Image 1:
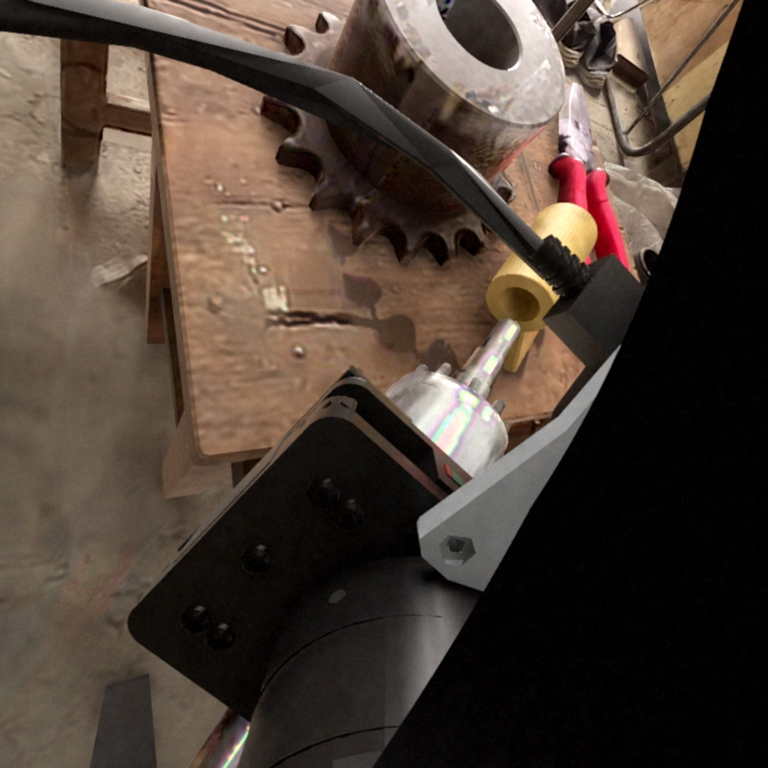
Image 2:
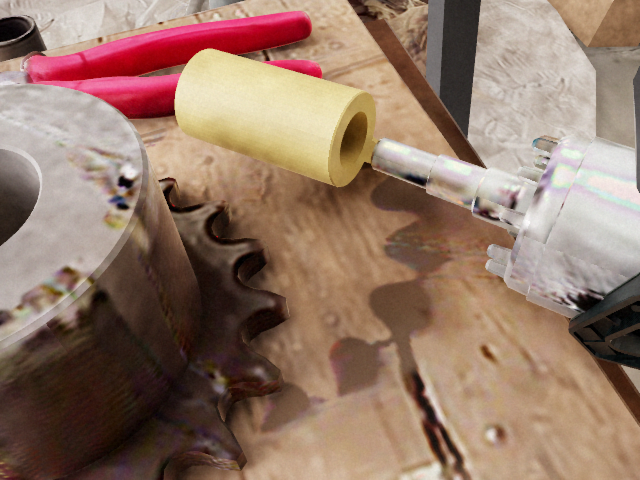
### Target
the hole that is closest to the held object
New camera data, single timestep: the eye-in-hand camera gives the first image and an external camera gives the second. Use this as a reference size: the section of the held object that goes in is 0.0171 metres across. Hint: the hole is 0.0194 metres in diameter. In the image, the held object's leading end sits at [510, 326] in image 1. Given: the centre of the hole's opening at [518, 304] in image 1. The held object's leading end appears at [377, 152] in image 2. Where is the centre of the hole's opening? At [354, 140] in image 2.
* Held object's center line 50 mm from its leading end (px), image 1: [457, 404]
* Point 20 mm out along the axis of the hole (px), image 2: [409, 157]
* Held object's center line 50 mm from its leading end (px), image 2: [519, 204]
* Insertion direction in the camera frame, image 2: [-0.86, -0.33, 0.38]
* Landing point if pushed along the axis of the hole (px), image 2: [362, 147]
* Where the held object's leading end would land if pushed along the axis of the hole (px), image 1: [514, 318]

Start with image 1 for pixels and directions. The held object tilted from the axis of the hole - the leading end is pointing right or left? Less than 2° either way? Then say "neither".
neither

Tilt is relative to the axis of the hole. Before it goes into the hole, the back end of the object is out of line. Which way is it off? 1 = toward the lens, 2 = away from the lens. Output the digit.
2

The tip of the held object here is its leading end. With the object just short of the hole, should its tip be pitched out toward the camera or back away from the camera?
Back away from the camera

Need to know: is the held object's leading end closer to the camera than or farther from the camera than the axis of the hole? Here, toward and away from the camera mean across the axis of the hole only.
Farther

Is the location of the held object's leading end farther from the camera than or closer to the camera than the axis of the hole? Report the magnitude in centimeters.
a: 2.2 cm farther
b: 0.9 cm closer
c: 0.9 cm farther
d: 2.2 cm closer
c
